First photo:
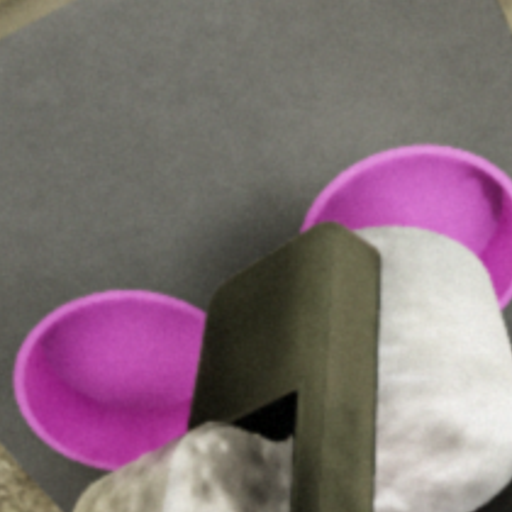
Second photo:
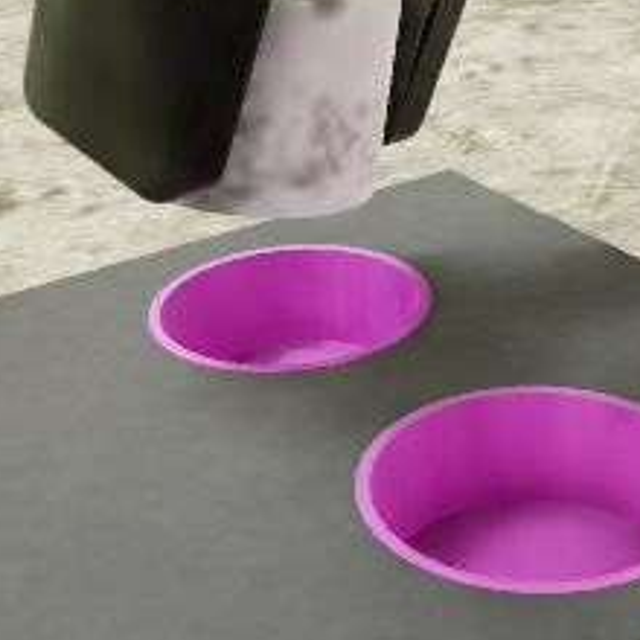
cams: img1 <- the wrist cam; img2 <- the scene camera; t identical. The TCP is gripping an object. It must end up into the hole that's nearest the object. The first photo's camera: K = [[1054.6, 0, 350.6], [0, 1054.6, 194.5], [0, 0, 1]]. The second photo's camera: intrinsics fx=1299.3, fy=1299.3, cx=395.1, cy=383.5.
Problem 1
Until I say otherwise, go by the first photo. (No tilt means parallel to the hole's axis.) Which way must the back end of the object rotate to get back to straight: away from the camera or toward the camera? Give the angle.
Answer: Toward the camera, 11°
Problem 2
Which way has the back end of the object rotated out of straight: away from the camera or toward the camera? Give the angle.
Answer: Away from the camera, 11°
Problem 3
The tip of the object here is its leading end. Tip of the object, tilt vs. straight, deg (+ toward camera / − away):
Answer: 11°
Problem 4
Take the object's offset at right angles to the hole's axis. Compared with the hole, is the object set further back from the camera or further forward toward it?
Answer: Further forward
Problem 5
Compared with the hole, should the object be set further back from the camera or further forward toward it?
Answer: Further back
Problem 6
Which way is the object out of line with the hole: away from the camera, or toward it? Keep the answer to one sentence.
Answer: It is out of line toward the camera.
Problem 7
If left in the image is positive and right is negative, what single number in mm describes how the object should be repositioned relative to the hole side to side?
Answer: -6.8 mm
